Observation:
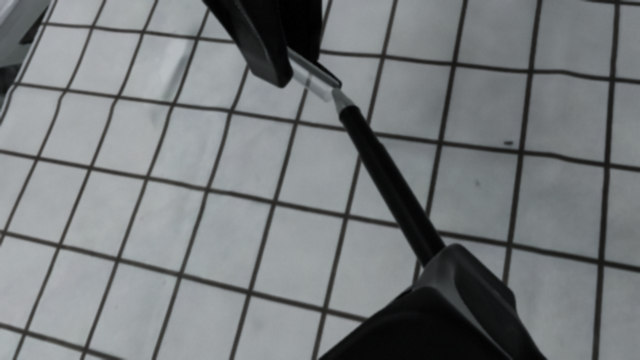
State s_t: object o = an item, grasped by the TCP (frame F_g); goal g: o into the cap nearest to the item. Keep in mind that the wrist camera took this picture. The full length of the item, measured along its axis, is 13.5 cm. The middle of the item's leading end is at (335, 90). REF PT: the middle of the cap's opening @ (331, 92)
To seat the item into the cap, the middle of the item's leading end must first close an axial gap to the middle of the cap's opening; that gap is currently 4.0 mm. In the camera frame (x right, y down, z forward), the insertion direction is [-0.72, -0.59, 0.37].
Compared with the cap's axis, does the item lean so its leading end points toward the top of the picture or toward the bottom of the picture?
Up
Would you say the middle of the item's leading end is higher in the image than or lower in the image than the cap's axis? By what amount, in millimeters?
1.3 mm higher
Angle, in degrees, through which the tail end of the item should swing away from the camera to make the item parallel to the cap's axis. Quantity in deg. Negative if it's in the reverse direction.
+24
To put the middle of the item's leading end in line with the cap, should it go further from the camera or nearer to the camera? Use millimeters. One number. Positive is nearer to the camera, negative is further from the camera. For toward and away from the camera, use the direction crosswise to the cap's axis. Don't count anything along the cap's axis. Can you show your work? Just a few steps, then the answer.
Leading end at (335, 90), cap at (331, 92)
Gap along the axis ≈ 4.0 mm
Pushed straight in, it lands at (328, 85)
Its miss has a component of 6.9 px nearer to the camera
Scale that way ≈ 1.15 px/mm
Offset = 6.9 / 1.15 = 6.0 mm
Answer: -6.0
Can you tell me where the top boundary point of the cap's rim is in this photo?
(338, 83)
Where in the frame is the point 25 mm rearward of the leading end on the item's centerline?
(359, 130)
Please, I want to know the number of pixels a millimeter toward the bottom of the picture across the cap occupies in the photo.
2.5
